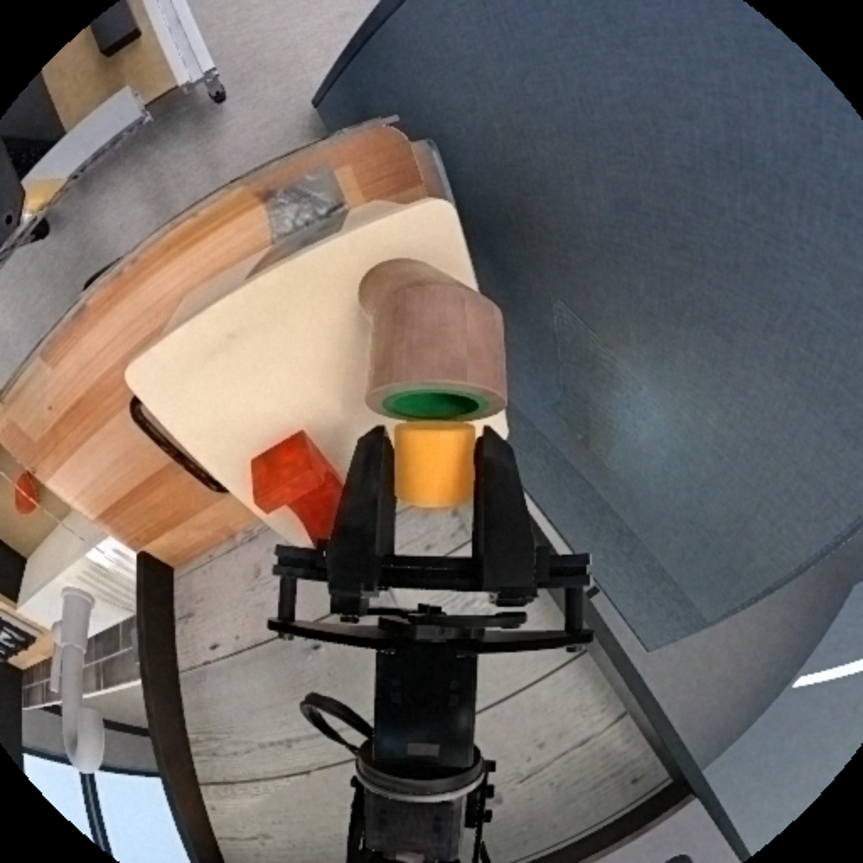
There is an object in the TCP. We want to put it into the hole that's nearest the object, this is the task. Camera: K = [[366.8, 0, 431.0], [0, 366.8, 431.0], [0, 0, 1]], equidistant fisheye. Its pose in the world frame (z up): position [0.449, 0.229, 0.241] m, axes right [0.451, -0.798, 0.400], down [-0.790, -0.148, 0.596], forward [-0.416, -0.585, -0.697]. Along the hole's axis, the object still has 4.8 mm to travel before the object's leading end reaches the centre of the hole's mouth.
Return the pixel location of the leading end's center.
(434, 424)
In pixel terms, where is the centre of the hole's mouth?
(435, 406)
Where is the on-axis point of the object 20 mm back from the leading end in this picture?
(434, 482)
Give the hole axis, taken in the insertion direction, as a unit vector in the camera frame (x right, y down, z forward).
[0.02, -0.97, 0.22]
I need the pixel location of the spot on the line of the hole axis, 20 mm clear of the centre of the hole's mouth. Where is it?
(434, 467)
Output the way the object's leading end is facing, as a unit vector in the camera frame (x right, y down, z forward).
[0.00, -0.99, -0.14]
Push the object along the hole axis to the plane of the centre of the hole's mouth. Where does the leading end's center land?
(434, 410)
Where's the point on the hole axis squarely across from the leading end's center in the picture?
(435, 420)
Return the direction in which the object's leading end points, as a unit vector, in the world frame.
[0.84, 0.23, -0.49]
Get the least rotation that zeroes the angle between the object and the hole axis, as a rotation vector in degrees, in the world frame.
[-10, 16, -9]
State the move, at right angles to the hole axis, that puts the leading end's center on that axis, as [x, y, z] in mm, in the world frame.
[2.9, 2.7, 2.7]
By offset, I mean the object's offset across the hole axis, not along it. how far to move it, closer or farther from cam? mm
closer, 5 mm
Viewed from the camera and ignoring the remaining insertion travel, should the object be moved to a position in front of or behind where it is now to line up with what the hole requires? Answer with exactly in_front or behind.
in_front
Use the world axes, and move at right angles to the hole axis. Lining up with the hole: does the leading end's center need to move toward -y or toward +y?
+y
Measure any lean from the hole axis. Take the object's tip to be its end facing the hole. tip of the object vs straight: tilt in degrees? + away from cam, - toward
-21°
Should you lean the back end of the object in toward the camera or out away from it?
toward
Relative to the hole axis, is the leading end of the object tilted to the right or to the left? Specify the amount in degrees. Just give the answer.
Left, 1 deg
